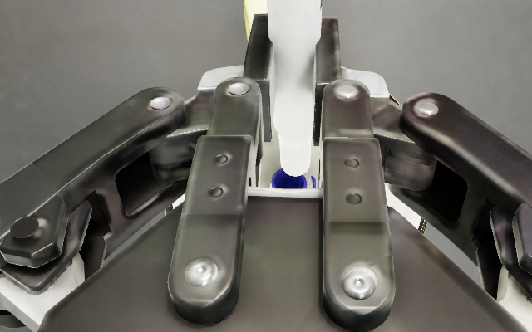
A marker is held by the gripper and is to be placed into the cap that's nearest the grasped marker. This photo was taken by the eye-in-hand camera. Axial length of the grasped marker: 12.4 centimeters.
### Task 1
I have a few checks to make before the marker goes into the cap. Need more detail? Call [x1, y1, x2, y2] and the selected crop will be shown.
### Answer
[220, 70, 370, 220]
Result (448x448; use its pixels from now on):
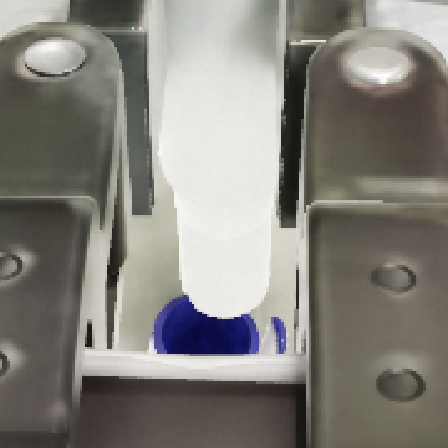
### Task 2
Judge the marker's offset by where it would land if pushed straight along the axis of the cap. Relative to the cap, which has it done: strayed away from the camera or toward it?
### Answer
toward
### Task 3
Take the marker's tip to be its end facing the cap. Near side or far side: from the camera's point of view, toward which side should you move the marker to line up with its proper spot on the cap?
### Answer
Far side
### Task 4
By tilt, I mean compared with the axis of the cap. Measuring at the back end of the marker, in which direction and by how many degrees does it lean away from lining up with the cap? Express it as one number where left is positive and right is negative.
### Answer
+8°
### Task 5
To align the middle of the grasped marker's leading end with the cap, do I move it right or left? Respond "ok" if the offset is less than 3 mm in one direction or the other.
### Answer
ok
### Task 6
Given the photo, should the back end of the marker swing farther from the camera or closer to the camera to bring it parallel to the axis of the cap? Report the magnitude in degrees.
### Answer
farther, 3 degrees
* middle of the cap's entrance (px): (206, 336)
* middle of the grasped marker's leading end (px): (224, 279)
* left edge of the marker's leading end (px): (182, 271)
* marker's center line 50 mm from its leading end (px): (223, 51)
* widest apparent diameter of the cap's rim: 90 px
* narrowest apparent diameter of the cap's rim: 78 px
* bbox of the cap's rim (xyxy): [161, 298, 250, 376]
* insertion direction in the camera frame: [-0.09, 0.51, 0.86]
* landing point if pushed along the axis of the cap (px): (206, 348)
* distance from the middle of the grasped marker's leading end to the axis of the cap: 2 mm
